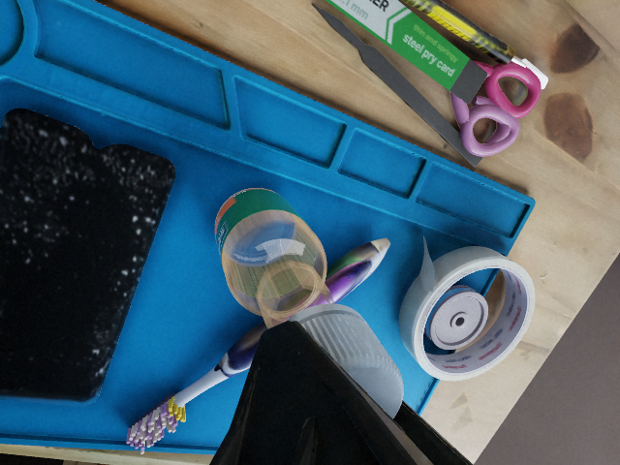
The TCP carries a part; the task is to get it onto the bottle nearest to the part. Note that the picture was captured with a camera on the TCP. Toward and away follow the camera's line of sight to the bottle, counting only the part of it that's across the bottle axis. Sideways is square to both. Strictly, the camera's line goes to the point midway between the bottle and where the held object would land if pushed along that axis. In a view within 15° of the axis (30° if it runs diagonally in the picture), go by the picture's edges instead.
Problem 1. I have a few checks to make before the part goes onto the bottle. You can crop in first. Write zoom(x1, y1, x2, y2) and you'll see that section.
zoom(170, 225, 410, 465)
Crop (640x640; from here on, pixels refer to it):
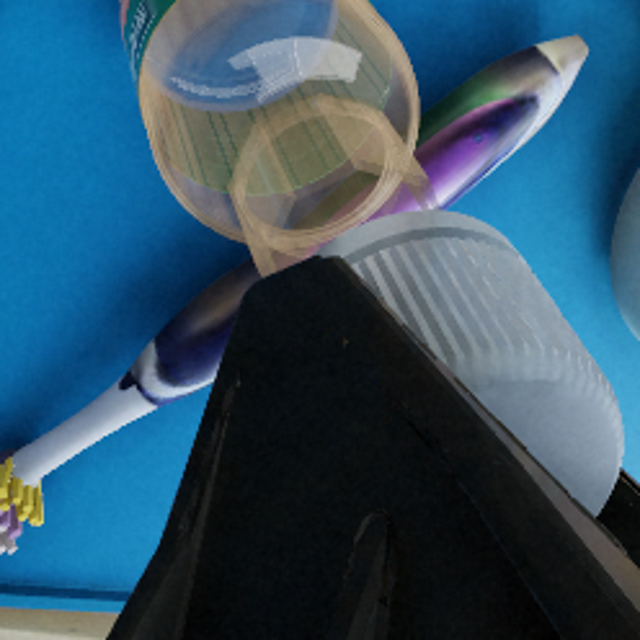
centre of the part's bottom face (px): (397, 331)
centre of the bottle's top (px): (356, 250)
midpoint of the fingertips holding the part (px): (460, 325)
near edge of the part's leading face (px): (345, 231)
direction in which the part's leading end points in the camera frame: [-0.31, -0.41, 0.86]
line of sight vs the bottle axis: 37°

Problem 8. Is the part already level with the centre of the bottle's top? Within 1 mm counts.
no
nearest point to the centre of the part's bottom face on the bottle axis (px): (412, 358)
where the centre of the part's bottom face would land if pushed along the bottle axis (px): (342, 225)

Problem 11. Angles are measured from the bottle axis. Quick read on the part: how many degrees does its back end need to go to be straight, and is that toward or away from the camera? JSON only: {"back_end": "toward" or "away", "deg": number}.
{"back_end": "toward", "deg": 4}

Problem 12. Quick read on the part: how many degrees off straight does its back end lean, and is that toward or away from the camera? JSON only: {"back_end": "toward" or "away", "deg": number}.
{"back_end": "away", "deg": 4}

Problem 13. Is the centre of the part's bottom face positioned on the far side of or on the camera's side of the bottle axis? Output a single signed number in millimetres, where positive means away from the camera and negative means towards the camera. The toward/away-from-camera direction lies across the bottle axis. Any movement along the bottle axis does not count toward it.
-4.5

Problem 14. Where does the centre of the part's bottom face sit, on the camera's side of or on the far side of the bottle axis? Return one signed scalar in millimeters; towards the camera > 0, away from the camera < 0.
4.5
